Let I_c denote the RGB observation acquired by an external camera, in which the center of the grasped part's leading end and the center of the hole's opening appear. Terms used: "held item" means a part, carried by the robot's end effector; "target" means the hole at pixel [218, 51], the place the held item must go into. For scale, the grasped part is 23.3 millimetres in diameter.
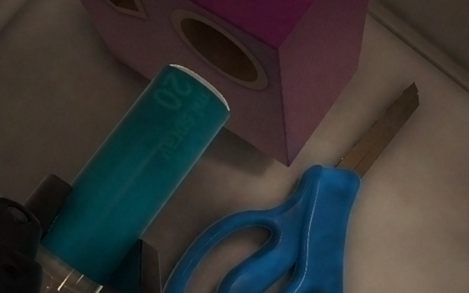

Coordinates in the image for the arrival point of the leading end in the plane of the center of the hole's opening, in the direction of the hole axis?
(214, 68)
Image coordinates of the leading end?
(200, 86)
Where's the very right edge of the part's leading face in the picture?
(231, 110)
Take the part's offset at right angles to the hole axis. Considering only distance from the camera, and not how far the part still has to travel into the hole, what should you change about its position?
Move it closer to the camera
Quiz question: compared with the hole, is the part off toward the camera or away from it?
Away from it
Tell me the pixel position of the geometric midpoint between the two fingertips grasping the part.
(82, 241)
